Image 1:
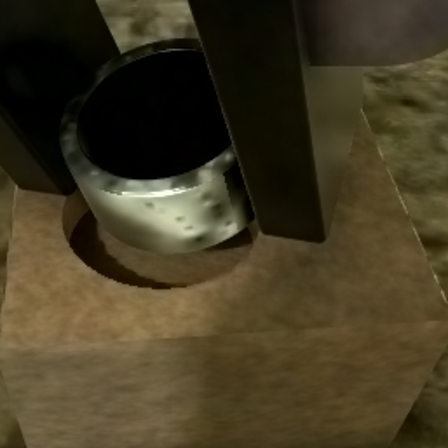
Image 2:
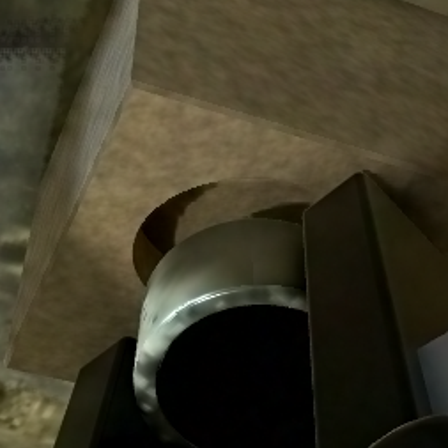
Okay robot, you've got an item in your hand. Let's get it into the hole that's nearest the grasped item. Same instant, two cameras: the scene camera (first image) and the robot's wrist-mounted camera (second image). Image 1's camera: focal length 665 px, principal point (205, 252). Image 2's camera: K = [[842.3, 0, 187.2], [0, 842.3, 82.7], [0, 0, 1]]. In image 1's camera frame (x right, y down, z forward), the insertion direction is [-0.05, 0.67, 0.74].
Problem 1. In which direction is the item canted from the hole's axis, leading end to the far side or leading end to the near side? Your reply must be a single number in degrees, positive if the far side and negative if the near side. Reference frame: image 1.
+8
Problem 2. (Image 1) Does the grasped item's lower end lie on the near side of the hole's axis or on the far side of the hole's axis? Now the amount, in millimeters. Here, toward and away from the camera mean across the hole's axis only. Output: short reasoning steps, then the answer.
Image 1: leading end at (183, 173), hole at (162, 211)
Image 2: leading end at (255, 312), hole at (247, 258)
Let g be the gap along the axis, d the offset away from image 1's camera, and s the offset to the right in image 1
s ≈ 2.6 mm
In image 1 it looks 4.7 mm out along the axis: 0.71 g + 0.7 d - 0.02 s = 4.7
In image 2 it looks 0.5 mm across the axis (right is positive): 0.86 d - 0.51 s = 0.5
Solving: g = 4.6 mm, d = 2.1 mm
=> 2.1 mm to the far side
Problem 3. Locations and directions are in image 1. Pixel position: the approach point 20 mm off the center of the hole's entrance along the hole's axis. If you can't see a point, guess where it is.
(162, 73)
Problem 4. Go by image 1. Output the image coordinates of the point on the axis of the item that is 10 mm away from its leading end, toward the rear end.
(164, 114)
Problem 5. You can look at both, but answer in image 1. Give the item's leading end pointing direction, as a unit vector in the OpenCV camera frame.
[0.19, 0.55, 0.82]
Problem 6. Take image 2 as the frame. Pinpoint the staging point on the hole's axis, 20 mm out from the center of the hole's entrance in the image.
(256, 439)
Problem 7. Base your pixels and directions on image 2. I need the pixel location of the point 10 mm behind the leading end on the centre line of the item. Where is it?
(260, 382)
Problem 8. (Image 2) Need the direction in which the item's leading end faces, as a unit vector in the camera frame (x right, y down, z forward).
[0.03, -0.41, 0.91]
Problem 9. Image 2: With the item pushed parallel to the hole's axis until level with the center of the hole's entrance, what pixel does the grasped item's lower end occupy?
(253, 276)
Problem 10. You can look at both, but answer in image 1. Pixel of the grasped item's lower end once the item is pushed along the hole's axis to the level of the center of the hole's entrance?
(182, 200)
